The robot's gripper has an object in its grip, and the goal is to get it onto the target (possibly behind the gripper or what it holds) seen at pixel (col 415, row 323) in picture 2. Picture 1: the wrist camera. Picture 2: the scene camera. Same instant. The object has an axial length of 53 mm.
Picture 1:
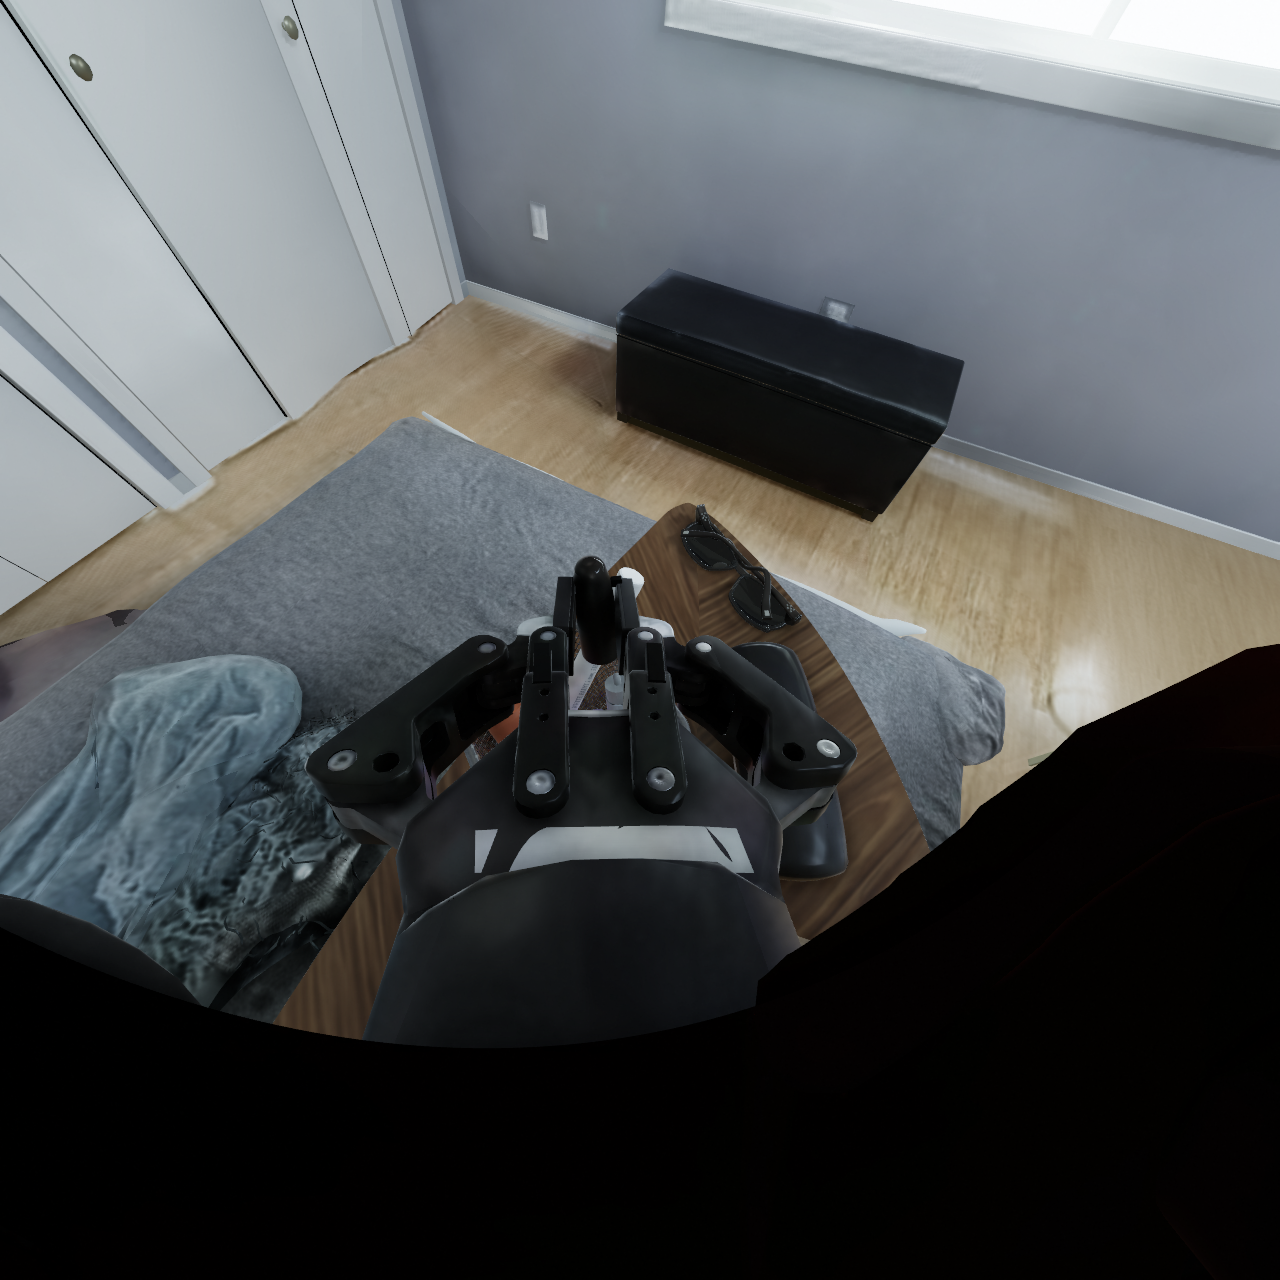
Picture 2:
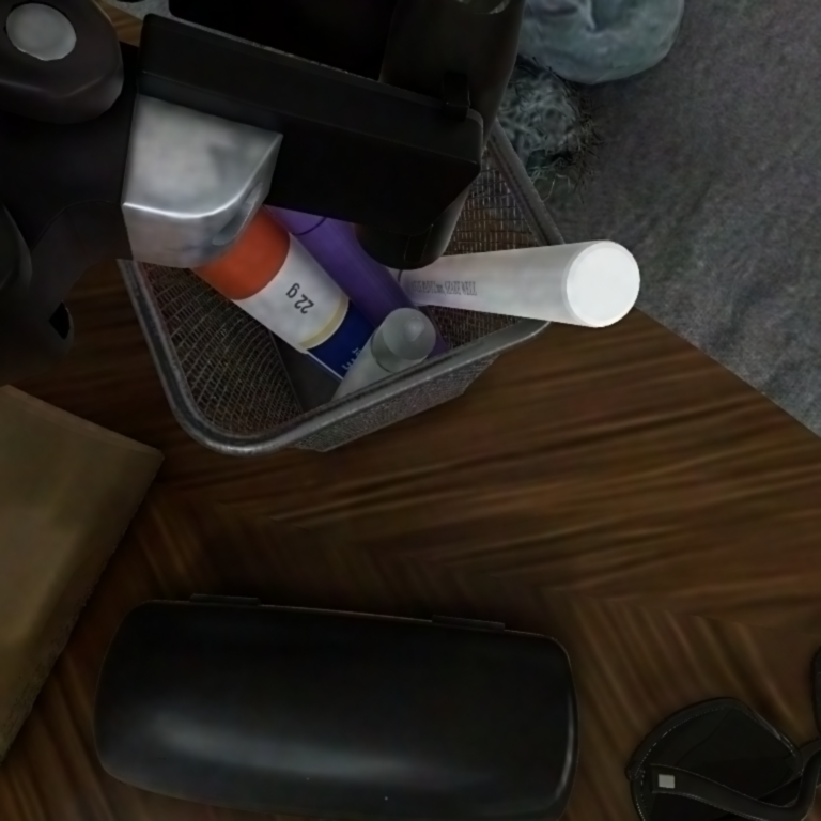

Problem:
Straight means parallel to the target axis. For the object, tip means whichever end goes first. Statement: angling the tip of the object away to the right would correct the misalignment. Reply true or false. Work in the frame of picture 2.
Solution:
true

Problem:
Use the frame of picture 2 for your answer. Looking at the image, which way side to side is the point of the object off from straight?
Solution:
Left

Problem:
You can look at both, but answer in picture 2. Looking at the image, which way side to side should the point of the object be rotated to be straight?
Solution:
Right

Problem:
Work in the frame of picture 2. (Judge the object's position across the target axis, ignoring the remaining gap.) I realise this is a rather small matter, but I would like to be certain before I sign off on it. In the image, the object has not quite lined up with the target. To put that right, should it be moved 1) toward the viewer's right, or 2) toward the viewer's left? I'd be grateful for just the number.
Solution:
1

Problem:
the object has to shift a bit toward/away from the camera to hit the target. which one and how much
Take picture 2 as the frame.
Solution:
toward, 6 mm
